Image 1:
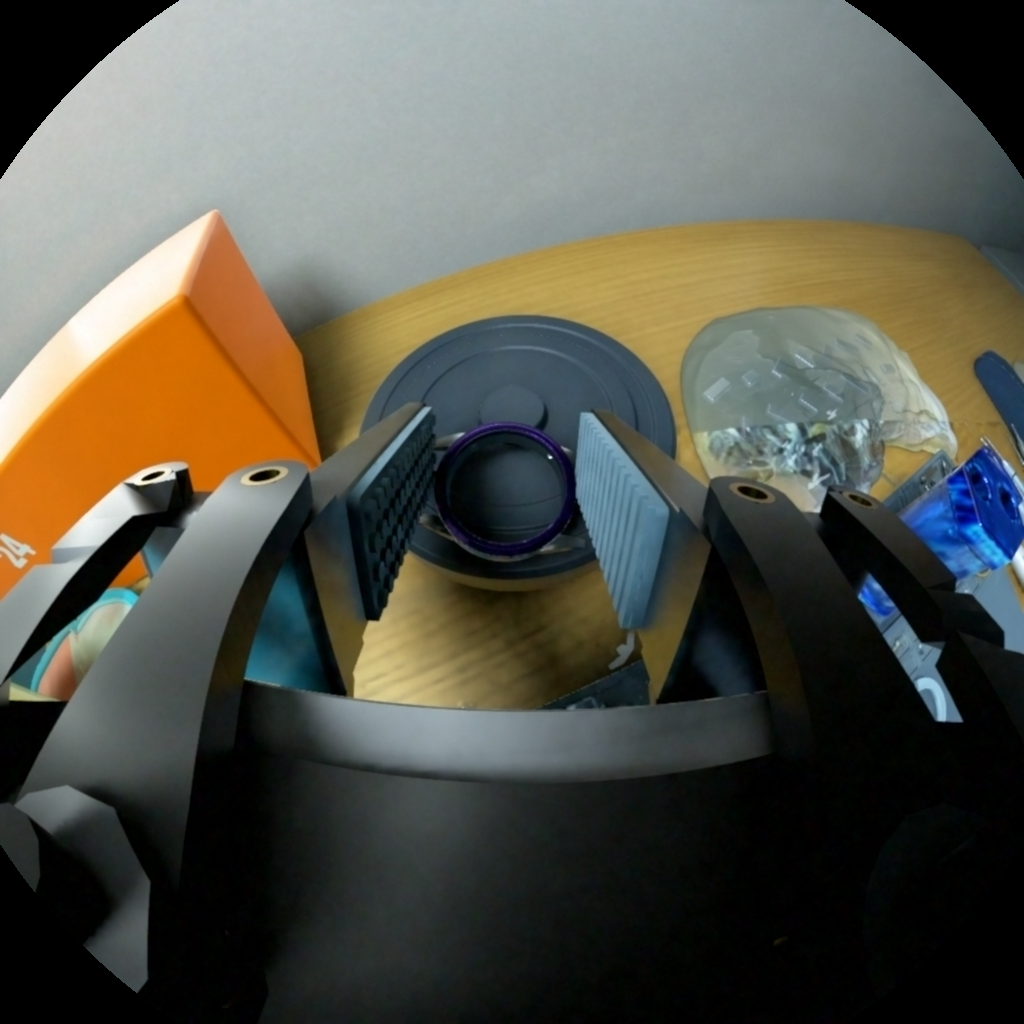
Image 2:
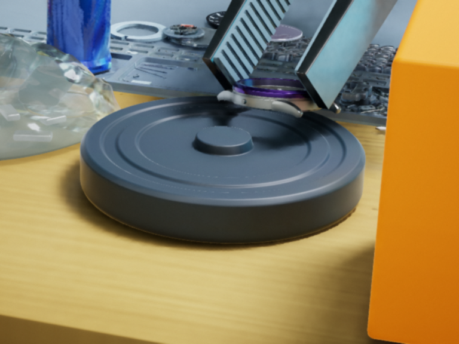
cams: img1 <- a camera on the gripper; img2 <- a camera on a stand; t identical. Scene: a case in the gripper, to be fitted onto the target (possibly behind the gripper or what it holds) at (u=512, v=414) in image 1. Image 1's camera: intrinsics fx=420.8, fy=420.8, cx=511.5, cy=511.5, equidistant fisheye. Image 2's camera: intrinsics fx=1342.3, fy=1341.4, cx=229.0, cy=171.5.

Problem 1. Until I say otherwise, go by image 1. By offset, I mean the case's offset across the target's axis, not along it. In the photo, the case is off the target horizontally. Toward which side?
The left side

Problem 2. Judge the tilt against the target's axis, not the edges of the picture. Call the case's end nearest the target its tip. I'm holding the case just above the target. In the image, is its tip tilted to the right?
No

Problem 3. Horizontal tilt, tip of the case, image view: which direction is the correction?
Right

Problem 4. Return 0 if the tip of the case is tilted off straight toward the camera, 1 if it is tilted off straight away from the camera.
1

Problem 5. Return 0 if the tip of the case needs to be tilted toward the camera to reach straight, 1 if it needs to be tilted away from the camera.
0

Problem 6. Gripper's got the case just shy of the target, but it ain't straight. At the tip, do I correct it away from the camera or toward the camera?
Toward

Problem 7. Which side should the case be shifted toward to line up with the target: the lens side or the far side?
the far side
